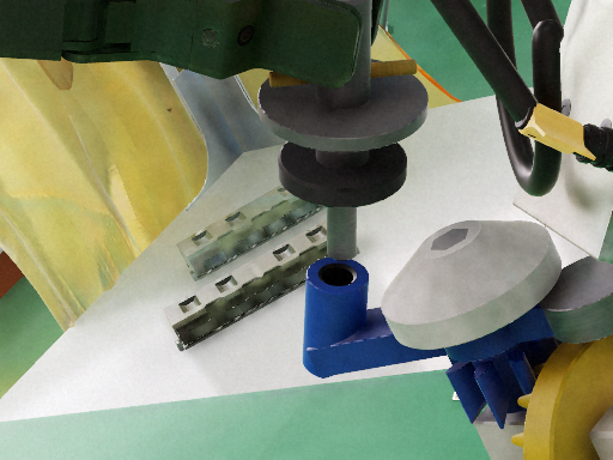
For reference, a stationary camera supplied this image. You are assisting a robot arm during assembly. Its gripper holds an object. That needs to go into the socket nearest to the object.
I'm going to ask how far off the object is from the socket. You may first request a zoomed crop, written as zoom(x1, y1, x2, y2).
zoom(250, 150, 420, 320)
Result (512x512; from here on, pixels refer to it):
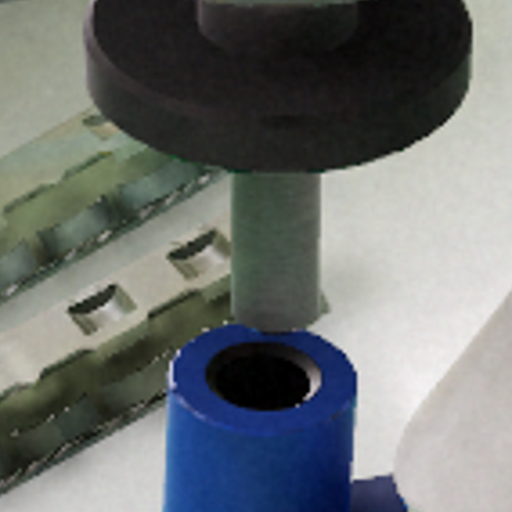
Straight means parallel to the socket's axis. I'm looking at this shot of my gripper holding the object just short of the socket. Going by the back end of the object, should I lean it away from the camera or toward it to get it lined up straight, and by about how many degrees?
Toward the camera, 2°
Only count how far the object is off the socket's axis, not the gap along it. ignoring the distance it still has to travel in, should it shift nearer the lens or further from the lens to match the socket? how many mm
nearer the lens, 5 mm
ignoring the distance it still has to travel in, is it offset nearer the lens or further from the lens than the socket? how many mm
further from the lens, 5 mm
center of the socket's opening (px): [264, 377]
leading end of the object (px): [274, 315]
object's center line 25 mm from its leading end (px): [277, 77]
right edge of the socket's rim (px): [313, 378]
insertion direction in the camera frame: [-0.01, 0.82, 0.57]
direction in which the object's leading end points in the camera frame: [0.00, 0.84, 0.54]
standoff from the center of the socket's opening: 3 mm
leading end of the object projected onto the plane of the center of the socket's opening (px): [274, 343]
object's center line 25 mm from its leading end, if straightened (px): [281, 82]
